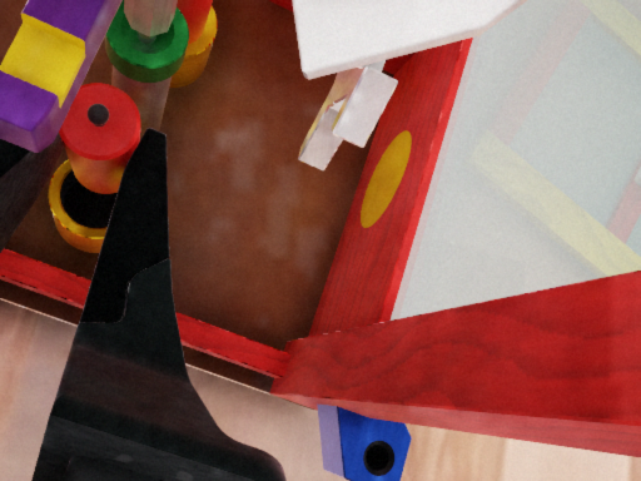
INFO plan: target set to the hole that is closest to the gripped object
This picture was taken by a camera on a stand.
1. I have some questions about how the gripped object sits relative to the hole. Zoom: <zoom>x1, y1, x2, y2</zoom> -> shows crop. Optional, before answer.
<zoom>0, 70, 210, 280</zoom>
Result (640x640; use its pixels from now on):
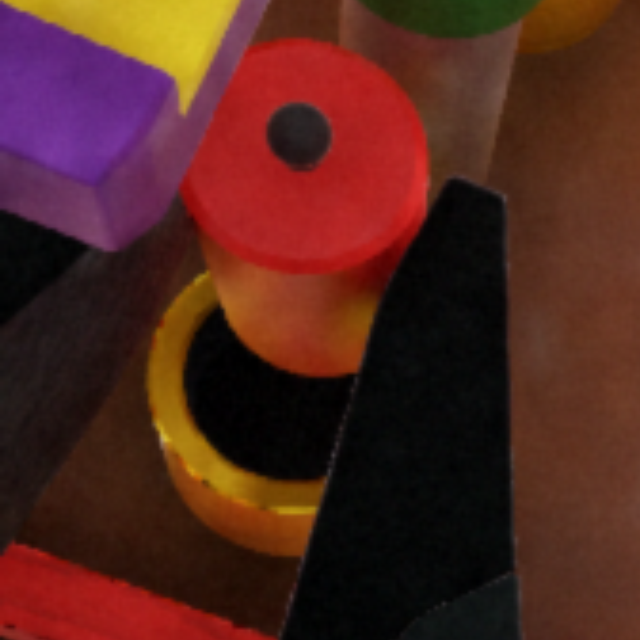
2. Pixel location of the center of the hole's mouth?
(293, 378)
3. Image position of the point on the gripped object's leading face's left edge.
(219, 281)
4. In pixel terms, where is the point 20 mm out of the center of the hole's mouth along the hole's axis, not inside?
(291, 297)
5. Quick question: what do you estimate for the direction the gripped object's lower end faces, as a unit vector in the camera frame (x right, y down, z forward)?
[-0.27, 0.12, 0.95]
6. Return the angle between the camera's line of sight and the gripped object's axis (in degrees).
14°
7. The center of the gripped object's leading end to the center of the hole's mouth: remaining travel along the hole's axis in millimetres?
Unclear when looking along the axis: about 0 to 10 mm. A look from the side would settle it.
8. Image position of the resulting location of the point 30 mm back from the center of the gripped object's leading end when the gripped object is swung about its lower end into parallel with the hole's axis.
(324, 129)
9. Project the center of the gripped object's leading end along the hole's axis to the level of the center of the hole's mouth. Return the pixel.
(321, 296)
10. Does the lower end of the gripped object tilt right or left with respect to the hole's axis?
right
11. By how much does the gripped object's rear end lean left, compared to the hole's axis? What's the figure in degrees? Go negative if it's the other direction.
2
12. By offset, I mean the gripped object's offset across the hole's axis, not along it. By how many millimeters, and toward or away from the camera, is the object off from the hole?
6.3 mm away from the camera.
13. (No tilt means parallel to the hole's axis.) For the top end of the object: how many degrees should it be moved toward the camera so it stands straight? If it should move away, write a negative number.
-4°
